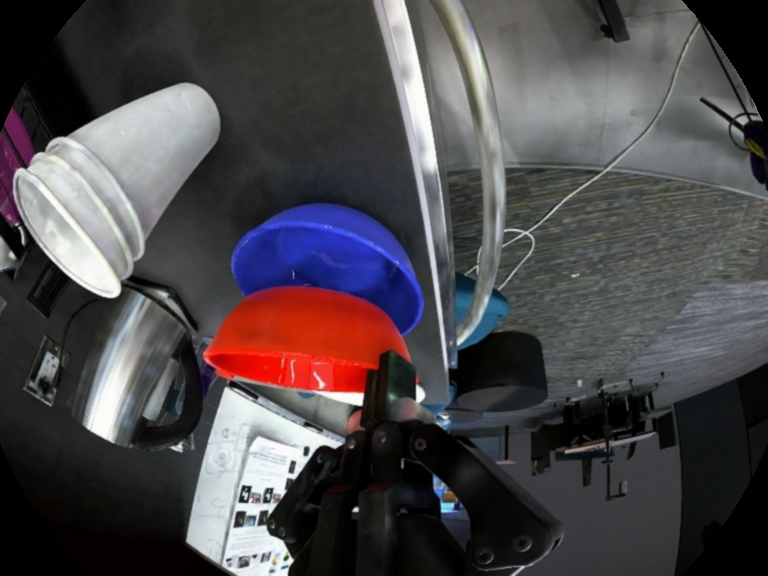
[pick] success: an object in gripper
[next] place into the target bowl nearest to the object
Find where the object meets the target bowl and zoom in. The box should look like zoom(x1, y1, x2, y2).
zoom(180, 80, 550, 450)
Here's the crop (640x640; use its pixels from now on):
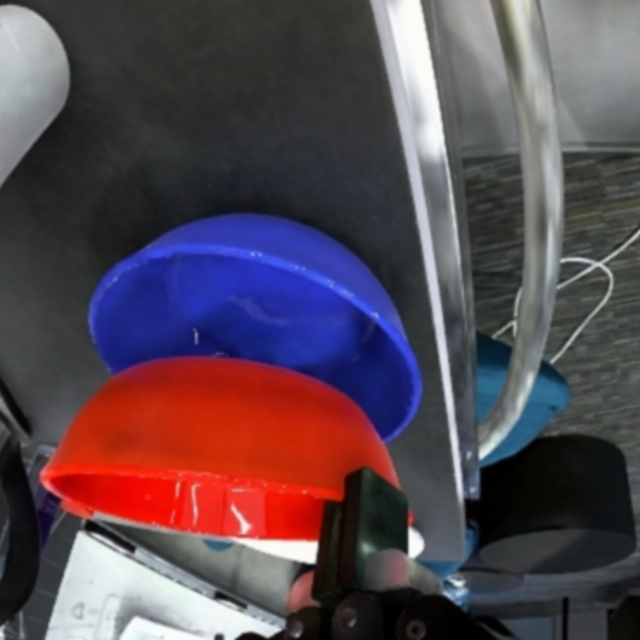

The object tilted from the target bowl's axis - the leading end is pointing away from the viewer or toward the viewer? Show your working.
If it were straight, the object would be seen about 62° from end-on
It's seen about 70° from end-on
Its rear end leans 70 - 62 = 8° away from the viewer, so its leading end points toward the viewer
Final answer: toward

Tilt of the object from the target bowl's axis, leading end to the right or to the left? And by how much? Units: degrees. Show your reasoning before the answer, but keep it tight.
Leading end at [235, 410]
30 mm back along its center line: [227, 483]
If it were straight, that would be at [215, 477]
The difference has a component of 13.3 px to the right
At about 2.62 px/mm, that's 13.3 / 2.62 = 5.1 mm
Its rear end leans asin(5.1 / 30) = 10° that way, so its leading end points to the left
Final answer: left, 10 degrees

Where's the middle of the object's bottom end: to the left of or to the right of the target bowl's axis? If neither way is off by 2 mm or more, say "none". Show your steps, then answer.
Leading end at [235, 410], target bowl at [245, 381]
Gap along the axis ≈ 10.9 mm
Pushed straight in, it lands at [242, 388]
Its miss has a component of 1.2 px to the left
Scale that way ≈ 2.42 px/mm
Offset = 1.2 / 2.42 = 0.5 mm
Final answer: none

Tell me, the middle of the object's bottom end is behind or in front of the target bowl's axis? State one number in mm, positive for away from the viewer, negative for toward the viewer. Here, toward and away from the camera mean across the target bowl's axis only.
6.4
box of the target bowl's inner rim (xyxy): [94, 254, 410, 457]
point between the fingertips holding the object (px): [368, 488]
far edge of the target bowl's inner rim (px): [226, 444]
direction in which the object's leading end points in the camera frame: [0.02, -0.89, 0.45]
